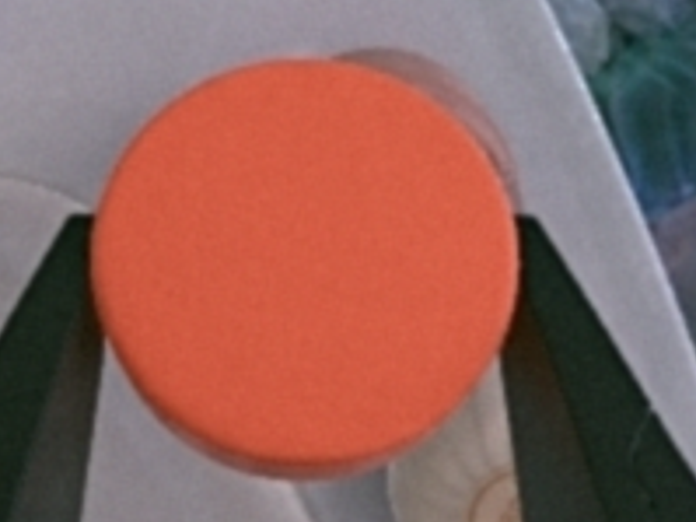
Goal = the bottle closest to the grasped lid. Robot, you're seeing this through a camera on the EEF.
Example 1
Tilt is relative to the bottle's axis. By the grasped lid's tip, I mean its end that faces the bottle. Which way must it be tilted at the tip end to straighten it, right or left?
right
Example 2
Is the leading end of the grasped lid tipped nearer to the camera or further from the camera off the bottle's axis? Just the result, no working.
Further
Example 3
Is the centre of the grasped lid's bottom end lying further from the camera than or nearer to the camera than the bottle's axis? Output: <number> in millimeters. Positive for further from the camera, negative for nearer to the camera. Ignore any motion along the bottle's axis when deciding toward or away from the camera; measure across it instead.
-1.2
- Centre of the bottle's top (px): (384, 238)
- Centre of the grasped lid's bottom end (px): (302, 285)
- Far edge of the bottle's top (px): (376, 368)
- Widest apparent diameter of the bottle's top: 284 px
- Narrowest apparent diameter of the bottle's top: 268 px
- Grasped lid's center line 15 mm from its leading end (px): (305, 251)
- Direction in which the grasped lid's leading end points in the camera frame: [0.00, 0.27, 0.96]
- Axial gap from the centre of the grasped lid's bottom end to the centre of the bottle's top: 28.0 mm
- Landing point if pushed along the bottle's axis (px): (311, 227)
